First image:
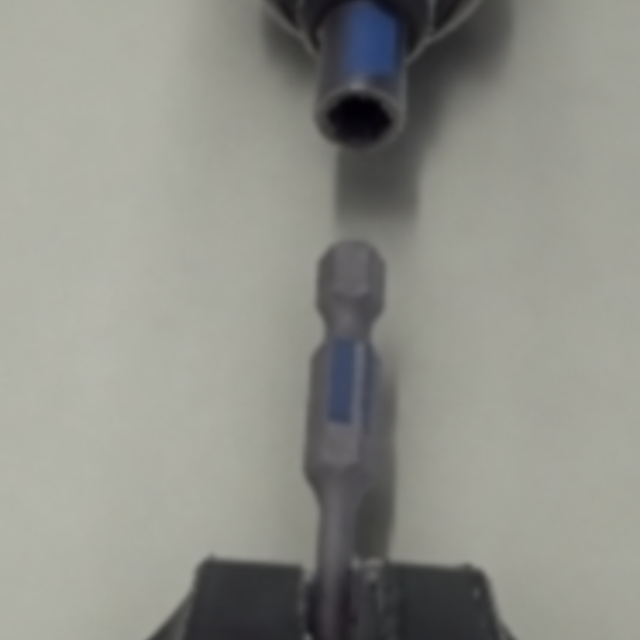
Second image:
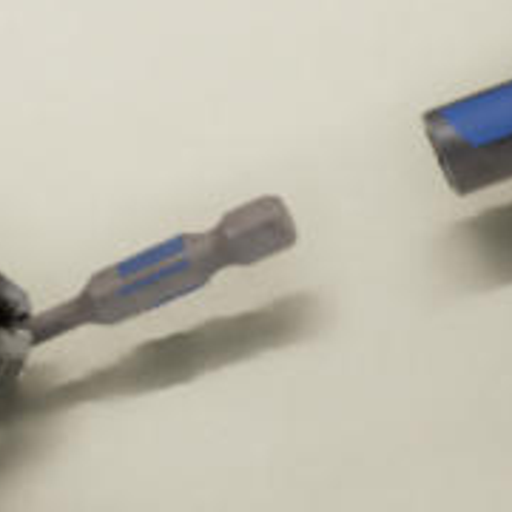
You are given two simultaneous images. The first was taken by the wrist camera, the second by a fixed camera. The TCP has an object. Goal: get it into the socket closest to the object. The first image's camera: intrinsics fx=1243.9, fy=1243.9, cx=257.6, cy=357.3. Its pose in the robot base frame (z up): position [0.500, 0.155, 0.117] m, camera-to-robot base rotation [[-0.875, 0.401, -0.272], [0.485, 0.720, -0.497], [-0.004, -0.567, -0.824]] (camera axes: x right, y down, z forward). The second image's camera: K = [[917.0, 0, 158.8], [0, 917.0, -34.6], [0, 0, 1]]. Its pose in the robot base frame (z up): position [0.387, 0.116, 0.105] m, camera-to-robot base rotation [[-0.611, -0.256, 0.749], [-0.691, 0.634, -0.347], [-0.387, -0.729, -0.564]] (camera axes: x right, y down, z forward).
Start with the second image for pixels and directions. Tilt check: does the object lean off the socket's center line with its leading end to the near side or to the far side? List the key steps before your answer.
If it were straight, the object would be seen about 96° from end-on
It's seen about 100° from end-on
Its rear end leans 100 - 96 = 4° to the far side, so its leading end points to the near side
Final answer: near side

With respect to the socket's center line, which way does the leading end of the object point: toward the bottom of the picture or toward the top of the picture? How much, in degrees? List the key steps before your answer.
Leading end at (287, 216)
30 mm back along its center line: (72, 313)
If it were straight, that would be at (60, 299)
The difference has a component of 17.4 px toward the bottom of the picture
At about 8.44 px/mm, that's 17.4 / 8.44 = 2.1 mm
Its rear end leans asin(2.1 / 30) = 4° that way, so its leading end points toward the top of the picture
Final answer: up, 4 degrees
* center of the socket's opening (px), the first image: (358, 120)
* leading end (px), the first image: (352, 253)
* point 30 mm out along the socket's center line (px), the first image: (344, 333)
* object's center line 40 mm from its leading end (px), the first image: (330, 623)
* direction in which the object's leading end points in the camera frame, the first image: [0.09, -0.87, 0.48]
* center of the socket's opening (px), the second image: (438, 155)
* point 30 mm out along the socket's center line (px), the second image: (200, 243)
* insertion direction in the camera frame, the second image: [0.92, -0.38, -0.13]
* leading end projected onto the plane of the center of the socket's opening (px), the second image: (440, 161)
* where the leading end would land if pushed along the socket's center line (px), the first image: (360, 124)

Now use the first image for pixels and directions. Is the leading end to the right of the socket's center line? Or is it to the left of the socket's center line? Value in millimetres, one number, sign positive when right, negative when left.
0.3
